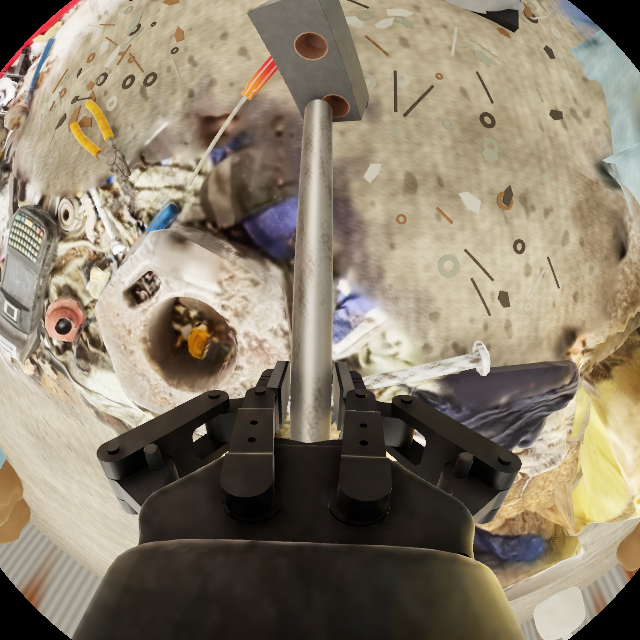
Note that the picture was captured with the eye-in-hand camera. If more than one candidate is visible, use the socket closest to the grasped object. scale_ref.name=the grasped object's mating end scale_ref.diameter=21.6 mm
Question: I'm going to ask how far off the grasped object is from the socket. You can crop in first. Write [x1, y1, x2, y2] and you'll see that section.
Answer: [250, 50, 380, 180]
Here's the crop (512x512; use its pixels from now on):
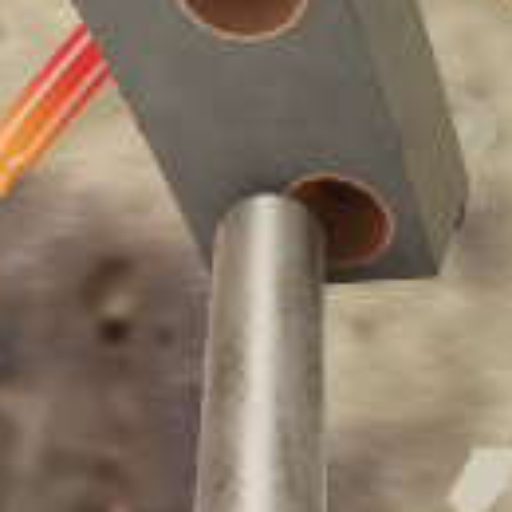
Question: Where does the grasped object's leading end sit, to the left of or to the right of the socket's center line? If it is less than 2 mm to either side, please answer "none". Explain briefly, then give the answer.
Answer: Leading end at (270, 230), socket at (334, 221)
Gap along the axis ≈ 5.7 mm
Pushed straight in, it lands at (277, 217)
Its miss has a component of 53.3 px left
Scale that way ≈ 4.78 px/mm
Offset = 53.3 / 4.78 = 11.2 mm
Answer: left
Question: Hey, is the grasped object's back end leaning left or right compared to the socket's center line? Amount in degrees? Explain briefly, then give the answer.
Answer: Leading end at (270, 230)
50 mm back along its center line: (264, 387)
If it were straight, that would be at (198, 377)
The difference has a component of 64.9 px right
At about 5.51 px/mm, that's 64.9 / 5.51 = 11.8 mm
Its back end leans asin(11.8 / 50) = 14° that way, so its leading end points left
Answer: 14° right
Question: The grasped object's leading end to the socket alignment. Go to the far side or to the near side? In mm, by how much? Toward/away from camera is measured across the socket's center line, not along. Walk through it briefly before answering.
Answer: Leading end at (270, 230), socket at (334, 221)
Gap along the axis ≈ 5.7 mm
Pushed straight in, it lands at (277, 217)
Its miss has a component of 17.5 px to the far side
Scale that way ≈ 3.57 px/mm
Offset = 17.5 / 3.57 = 4.9 mm
Answer: 4.9 mm to the near side
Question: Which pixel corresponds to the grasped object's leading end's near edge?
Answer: (286, 194)
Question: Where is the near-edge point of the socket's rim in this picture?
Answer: (354, 183)
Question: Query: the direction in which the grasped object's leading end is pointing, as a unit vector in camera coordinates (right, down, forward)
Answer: [0.02, -0.99, 0.17]
